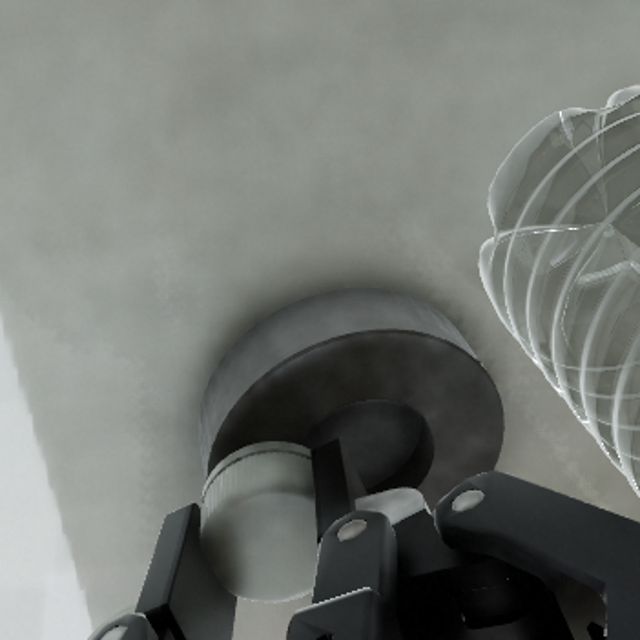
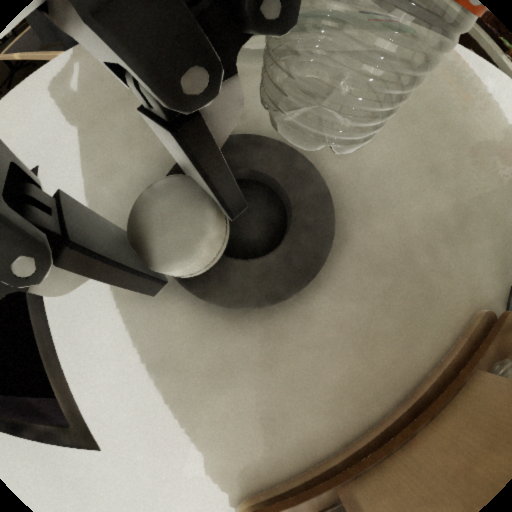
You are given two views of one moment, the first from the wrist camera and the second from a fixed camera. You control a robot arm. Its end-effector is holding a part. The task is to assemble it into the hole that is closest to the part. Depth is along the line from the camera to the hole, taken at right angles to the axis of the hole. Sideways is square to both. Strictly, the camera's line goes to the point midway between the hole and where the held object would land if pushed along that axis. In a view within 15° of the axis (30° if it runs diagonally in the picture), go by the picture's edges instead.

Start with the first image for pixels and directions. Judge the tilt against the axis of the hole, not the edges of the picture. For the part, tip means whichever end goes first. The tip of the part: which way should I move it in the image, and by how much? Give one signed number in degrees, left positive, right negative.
7°
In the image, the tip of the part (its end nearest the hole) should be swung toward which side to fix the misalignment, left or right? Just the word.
left
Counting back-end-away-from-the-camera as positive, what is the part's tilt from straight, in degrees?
-9 degrees
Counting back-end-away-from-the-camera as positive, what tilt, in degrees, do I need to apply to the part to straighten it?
9 degrees
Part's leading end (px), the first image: (272,500)
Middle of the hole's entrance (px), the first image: (362,462)
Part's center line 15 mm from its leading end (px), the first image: (274,548)
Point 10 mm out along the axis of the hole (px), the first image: (375,493)
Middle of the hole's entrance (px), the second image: (244,211)
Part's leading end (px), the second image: (186,232)
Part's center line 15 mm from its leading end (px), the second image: (165,218)
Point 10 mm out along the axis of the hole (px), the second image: (245,202)
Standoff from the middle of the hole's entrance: 0.006 m
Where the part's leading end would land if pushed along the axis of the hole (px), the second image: (189,235)
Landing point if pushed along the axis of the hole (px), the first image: (267,483)
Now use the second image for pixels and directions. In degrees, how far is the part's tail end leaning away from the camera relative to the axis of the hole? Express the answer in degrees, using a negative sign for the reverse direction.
7
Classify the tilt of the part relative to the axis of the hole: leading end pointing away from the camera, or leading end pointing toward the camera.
Toward
